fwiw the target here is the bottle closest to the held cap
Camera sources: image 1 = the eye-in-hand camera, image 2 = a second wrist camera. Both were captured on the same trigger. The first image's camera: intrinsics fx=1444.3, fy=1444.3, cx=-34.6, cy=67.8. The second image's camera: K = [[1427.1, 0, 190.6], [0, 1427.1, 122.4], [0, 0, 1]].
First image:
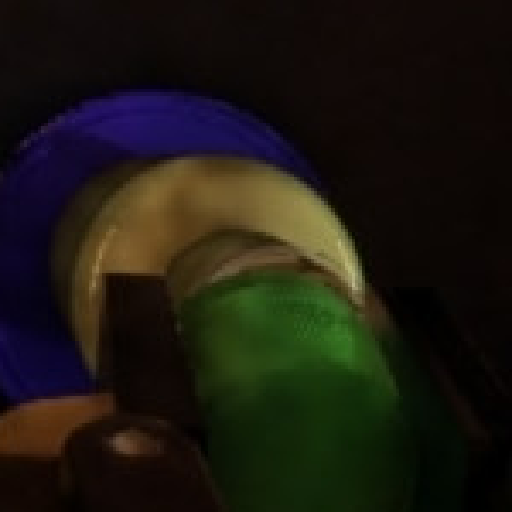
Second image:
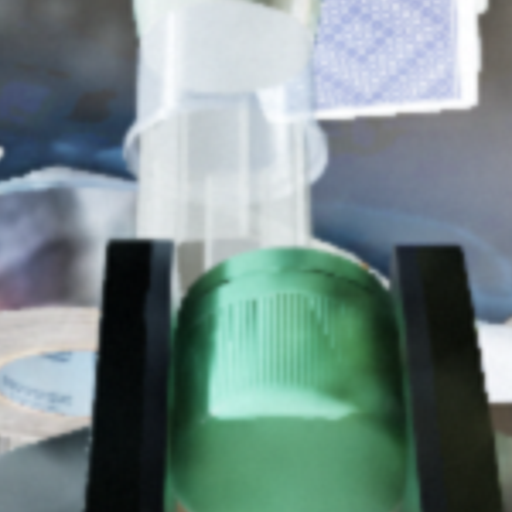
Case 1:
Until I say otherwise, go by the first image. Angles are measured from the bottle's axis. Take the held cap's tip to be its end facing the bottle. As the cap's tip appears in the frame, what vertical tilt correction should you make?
Tip tilted down

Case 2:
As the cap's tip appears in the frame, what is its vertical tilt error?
Tip tilted up

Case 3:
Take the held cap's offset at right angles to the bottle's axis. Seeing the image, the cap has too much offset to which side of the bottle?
The left

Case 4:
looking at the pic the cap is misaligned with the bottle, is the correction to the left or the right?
to the right

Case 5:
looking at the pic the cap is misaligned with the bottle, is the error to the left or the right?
to the left
